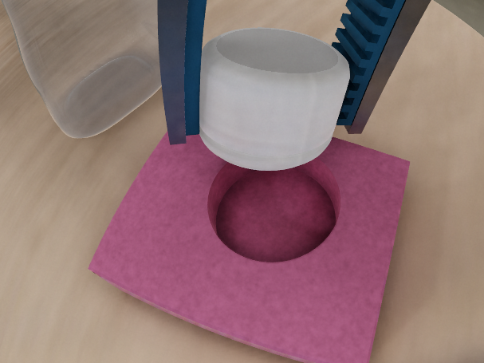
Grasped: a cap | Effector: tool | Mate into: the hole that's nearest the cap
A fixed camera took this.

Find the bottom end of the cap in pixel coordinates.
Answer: (264,131)

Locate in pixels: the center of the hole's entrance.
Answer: (273,197)

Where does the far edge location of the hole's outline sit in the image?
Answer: (269,144)

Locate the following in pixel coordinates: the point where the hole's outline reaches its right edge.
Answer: (339,190)

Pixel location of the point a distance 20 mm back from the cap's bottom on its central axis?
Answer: (276,55)

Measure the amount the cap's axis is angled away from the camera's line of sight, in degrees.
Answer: 56 degrees

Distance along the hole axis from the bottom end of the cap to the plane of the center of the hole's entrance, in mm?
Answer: 12.5 mm

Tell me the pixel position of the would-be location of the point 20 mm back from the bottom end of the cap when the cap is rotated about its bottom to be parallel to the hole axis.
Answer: (262,64)

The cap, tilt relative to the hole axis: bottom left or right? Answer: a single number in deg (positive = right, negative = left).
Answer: -9

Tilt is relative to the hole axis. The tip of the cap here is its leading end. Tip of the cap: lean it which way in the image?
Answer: Right

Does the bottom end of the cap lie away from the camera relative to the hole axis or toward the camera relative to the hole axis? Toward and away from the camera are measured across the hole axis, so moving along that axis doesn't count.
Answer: Away

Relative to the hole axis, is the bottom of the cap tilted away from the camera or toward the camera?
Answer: Toward

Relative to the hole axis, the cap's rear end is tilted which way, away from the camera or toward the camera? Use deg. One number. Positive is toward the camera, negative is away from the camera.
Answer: -13

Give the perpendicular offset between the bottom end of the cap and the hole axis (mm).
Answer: 11.4 mm
